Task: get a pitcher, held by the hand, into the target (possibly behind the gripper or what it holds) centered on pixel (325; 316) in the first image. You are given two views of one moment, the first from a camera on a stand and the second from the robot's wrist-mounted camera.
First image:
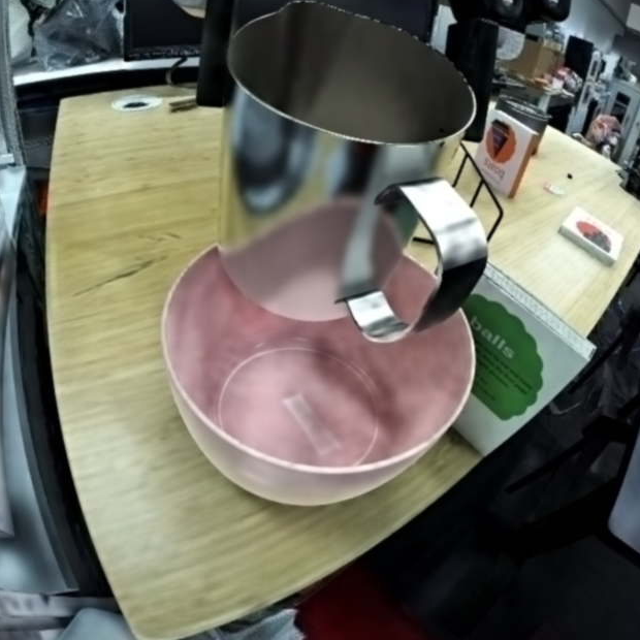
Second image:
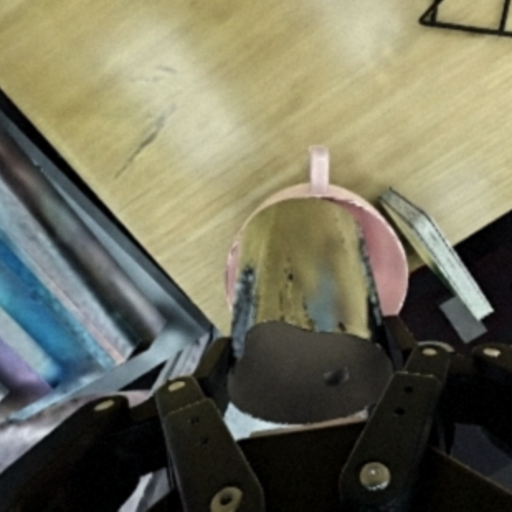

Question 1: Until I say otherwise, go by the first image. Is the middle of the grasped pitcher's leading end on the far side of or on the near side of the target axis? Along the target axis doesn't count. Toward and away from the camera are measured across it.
far side
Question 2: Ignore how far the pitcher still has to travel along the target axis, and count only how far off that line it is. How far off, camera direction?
29 mm too far from the camera.
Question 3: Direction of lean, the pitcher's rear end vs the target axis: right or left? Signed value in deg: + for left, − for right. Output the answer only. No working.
-4
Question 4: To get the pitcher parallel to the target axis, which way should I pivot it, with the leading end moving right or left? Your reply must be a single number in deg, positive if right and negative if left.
4
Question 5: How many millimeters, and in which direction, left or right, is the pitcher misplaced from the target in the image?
13 mm, left
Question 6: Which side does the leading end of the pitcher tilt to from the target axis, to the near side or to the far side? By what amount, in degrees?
far side, 18°
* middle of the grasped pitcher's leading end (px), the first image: [308, 235]
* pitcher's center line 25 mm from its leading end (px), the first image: [318, 198]
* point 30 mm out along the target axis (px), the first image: [340, 258]
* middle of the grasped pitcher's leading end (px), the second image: [303, 250]
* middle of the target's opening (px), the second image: [318, 284]
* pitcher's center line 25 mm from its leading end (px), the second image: [305, 280]
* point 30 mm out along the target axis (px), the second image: [320, 308]
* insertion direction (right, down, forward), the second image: [-0.09, -0.27, 0.96]
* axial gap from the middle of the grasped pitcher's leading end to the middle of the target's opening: 15 mm
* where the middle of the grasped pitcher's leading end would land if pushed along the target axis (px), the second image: [303, 242]
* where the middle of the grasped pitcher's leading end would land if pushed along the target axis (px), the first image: [304, 261]
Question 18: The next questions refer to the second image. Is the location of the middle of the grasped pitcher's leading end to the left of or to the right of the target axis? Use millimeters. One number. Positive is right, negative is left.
-8
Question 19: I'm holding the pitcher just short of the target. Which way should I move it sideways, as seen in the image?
Right.
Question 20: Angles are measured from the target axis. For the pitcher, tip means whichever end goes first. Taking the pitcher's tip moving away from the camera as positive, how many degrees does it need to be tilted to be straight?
19°
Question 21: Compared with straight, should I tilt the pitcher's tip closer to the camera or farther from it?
Farther from the camera.
